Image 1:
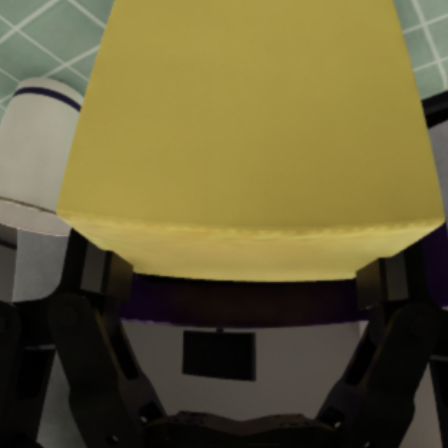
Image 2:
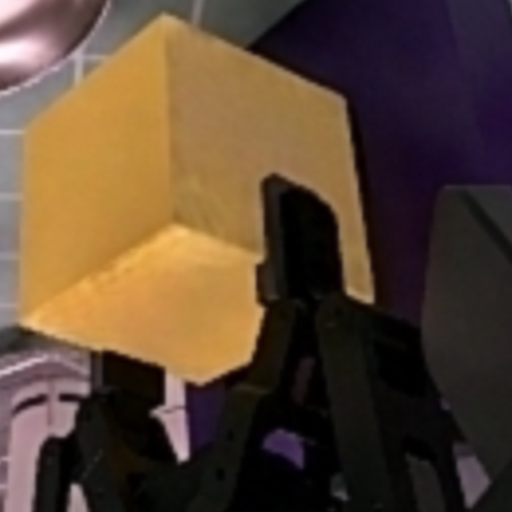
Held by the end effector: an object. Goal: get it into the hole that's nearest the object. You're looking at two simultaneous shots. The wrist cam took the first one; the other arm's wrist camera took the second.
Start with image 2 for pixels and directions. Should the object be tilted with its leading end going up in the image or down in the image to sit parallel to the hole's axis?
up
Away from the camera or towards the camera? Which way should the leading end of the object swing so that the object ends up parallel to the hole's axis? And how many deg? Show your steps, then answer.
Leading end at (273, 242)
50 mm back along its center line: (145, 190)
If it were straight, that would be at (138, 196)
The difference has a component of 4.3 px towards the camera
At about 1.78 px/mm, that's 4.3 / 1.78 = 2.4 mm
Its back end leans asin(2.4 / 50) = 3° that way, so its leading end points away from the camera
Answer: 3° towards
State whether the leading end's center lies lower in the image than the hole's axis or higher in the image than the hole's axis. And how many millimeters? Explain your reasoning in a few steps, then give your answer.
Leading end at (273, 242), hole at (290, 253)
Gap along the axis ≈ 9.6 mm
Pushed straight in, it lands at (297, 250)
Its miss has a component of 5.0 px up in the image
Scale that way ≈ 3.26 px/mm
Offset = 5.0 / 3.26 = 1.5 mm
Answer: 1.5 mm higher
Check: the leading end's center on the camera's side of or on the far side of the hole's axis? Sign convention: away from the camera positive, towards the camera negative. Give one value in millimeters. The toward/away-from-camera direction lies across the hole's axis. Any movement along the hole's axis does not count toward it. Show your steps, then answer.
Image 2: leading end at (273, 242), hole at (290, 253)
Image 1: leading end at (246, 186), hole at (239, 193)
Let g be the gap along the axis, d the offset away from image 2's camera, and s the offset downward in image 2
s ≈ -1.5 mm
In image 2 it looks 5.9 mm out along the axis: 0.79 g + 0.61 d = 5.9
In image 1 it looks 3.0 mm across the axis (right is positive): -0.67 d - 0.74 s = 3.0
Solving: g = 9.6 mm, d = -2.8 mm
Answer: -2.8
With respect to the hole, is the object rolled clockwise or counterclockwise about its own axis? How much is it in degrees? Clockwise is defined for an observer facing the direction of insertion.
2° clockwise
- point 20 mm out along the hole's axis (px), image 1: (235, 174)
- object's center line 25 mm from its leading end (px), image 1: (248, 157)
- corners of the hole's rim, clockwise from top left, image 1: (153, 115), (327, 111), (345, 279), (135, 280)
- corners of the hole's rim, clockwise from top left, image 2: (208, 210), (354, 103), (393, 308), (227, 402)
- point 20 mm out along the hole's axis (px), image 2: (239, 236)
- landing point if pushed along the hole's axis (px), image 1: (247, 194)
